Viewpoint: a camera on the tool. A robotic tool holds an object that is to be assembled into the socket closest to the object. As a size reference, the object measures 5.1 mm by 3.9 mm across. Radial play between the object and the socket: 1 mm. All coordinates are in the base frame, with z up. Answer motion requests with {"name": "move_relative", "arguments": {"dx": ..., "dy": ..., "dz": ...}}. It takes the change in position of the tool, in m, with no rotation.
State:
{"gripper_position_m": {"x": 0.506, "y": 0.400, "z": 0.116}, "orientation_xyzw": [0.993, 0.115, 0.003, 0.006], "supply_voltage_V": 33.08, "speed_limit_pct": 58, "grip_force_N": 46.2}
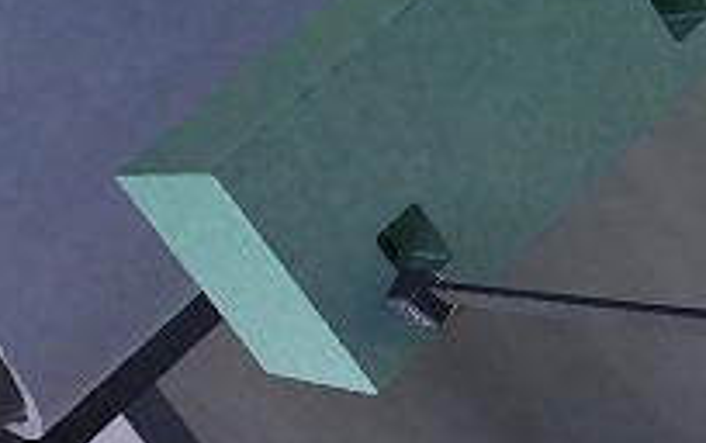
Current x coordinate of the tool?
0.506 m

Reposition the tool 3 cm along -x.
{"name": "move_relative", "arguments": {"dx": -0.030, "dy": 0.000, "dz": 0.000}}
